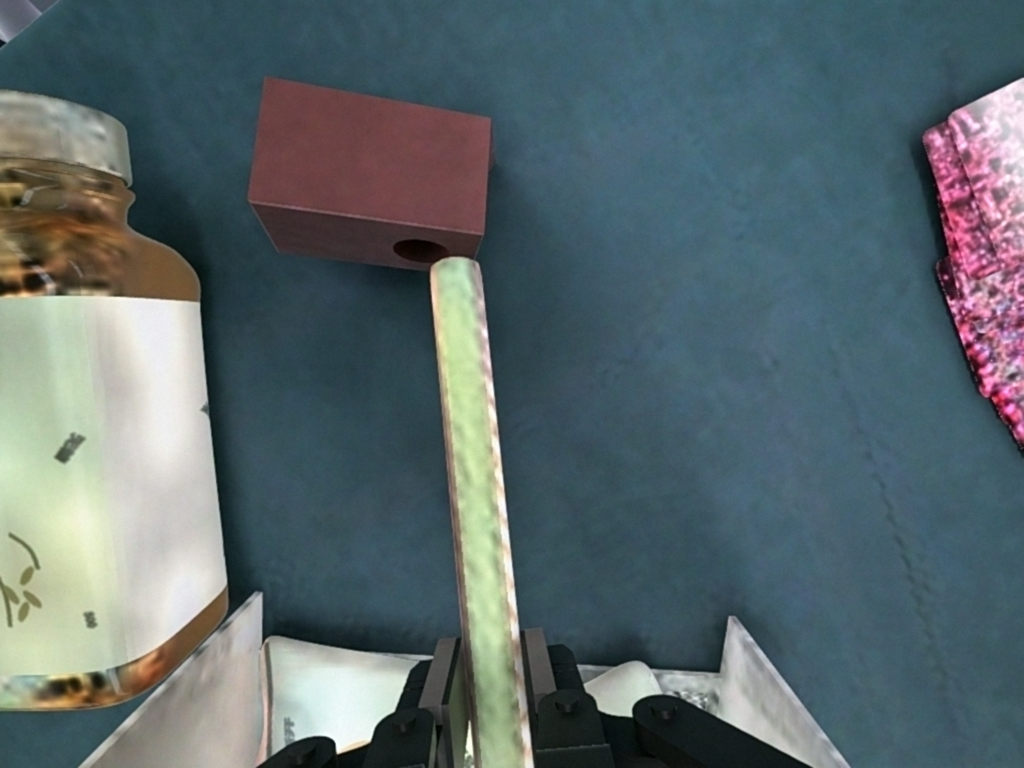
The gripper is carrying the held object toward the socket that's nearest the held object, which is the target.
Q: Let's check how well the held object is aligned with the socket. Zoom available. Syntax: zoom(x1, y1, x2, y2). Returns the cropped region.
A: zoom(320, 180, 580, 440)
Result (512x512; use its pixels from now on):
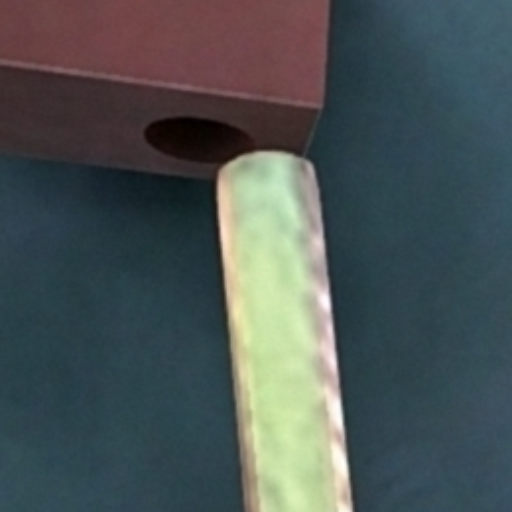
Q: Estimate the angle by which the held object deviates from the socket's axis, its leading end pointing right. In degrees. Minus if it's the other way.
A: -9
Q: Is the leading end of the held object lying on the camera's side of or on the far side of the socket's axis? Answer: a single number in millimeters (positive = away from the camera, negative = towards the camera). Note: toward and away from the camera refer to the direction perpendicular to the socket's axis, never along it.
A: -3
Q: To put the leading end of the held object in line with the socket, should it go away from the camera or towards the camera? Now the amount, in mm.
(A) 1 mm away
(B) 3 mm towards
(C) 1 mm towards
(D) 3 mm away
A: D
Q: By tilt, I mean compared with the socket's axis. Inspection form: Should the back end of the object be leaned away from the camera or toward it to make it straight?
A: The back end should be leaned 2° toward the camera.
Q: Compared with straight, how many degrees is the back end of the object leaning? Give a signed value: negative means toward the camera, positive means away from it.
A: +2°
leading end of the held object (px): [265, 164]
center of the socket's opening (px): [200, 141]
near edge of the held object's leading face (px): [268, 146]
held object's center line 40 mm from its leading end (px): [290, 422]
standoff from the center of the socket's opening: 4 mm
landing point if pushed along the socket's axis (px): [266, 141]
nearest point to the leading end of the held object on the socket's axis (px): [198, 164]
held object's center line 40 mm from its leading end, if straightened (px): [247, 421]
